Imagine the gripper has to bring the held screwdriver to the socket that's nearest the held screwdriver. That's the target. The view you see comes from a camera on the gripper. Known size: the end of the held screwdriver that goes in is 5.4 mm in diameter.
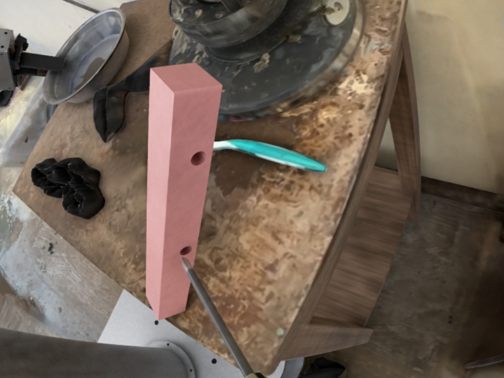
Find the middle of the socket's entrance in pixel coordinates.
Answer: (186, 250)
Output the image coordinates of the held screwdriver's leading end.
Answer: (182, 257)
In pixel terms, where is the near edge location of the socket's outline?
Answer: (184, 247)
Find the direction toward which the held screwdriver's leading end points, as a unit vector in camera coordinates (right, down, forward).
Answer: [-0.32, -0.42, 0.85]
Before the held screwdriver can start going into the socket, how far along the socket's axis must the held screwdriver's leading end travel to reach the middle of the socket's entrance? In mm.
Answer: 6 mm
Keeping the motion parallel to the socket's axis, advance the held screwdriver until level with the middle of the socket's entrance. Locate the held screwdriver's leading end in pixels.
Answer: (178, 250)
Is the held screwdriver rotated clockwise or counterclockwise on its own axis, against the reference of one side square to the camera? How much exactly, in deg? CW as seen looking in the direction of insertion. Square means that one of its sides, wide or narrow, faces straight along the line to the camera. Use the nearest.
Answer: Unclear from this view: probably between 58° clockwise and 4° clockwise. I'd look again from closer, or from another side.
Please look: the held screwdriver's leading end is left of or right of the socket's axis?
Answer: Left
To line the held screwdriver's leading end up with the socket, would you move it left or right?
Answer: Right
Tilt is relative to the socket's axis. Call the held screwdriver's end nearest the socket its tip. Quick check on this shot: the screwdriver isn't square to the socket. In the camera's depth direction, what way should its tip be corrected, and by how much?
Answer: Toward the camera, 13°
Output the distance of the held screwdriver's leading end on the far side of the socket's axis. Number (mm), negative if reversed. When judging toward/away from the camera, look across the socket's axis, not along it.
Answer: -5
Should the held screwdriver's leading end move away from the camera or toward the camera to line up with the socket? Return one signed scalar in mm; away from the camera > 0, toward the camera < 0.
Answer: 5
